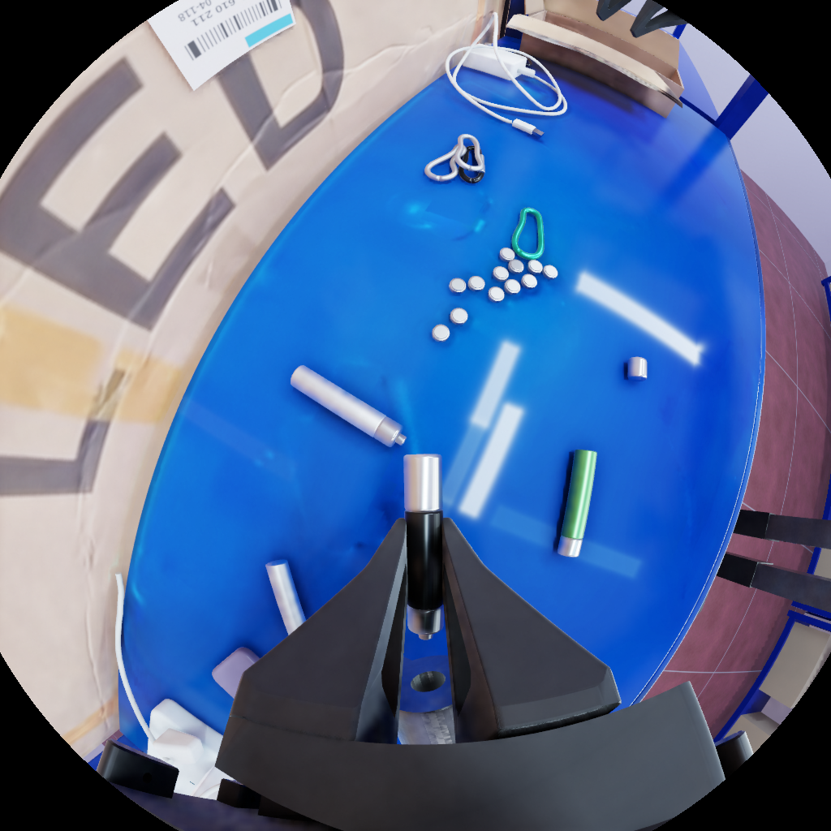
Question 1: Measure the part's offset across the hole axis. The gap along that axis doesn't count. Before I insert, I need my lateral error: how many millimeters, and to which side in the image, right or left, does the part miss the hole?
4 mm, right
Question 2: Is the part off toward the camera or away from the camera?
toward the camera
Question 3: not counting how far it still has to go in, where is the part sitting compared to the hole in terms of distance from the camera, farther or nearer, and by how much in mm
nearer, 2 mm
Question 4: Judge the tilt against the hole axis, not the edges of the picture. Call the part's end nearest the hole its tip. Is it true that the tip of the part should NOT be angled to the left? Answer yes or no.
yes
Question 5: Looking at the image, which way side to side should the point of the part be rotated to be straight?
Right
